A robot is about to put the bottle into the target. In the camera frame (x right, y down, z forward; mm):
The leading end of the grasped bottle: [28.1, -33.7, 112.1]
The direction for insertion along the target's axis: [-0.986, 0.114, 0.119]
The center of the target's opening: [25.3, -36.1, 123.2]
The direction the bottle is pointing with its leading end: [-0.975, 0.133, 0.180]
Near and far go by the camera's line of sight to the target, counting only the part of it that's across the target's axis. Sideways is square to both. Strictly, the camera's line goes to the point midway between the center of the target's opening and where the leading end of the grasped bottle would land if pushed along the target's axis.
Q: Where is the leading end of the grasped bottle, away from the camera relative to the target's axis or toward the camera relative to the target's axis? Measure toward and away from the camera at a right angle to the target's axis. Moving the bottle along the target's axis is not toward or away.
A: Toward

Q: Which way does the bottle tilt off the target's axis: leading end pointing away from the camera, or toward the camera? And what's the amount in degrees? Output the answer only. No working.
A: Away, 3 deg

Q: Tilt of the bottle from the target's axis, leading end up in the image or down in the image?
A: Down
